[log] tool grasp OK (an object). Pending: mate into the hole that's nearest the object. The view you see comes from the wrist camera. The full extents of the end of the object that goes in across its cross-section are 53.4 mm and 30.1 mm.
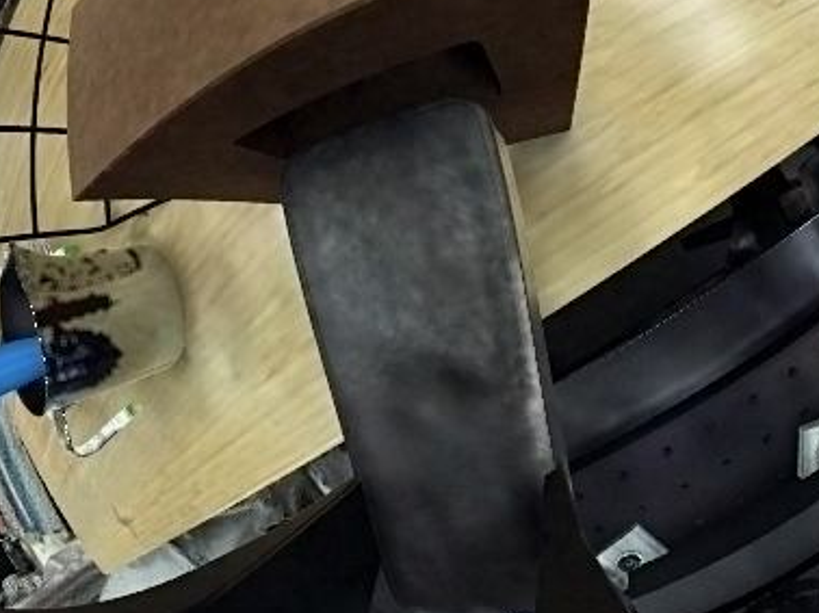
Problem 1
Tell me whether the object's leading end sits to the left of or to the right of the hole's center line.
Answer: right

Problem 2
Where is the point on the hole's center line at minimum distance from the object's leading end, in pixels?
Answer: [370, 117]

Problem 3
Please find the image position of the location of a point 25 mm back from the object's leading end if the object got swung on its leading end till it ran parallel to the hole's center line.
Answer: [412, 230]

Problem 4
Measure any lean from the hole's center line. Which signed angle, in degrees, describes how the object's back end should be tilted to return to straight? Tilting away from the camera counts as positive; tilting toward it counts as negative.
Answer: +2.9°

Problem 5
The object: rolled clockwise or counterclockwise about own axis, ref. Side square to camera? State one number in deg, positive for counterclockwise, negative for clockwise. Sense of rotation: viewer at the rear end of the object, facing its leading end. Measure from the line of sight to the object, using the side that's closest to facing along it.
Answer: 18.2

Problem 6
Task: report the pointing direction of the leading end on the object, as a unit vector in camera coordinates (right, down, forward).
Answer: [-0.22, -0.97, -0.13]

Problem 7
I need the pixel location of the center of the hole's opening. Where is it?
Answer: [368, 111]

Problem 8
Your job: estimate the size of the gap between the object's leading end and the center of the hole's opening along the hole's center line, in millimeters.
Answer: 1.6

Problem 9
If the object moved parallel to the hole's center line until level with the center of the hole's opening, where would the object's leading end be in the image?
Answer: [386, 130]

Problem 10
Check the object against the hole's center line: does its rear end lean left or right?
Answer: left

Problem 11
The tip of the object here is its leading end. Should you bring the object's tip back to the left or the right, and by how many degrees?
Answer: The left, 1.5°

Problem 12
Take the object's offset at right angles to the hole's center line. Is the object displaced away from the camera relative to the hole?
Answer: Yes

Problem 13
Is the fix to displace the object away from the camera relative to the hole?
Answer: No

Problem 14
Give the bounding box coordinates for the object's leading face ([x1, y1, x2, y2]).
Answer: [298, 91, 484, 173]

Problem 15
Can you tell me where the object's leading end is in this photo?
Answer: [387, 135]

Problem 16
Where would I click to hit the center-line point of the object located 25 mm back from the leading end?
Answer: [409, 230]
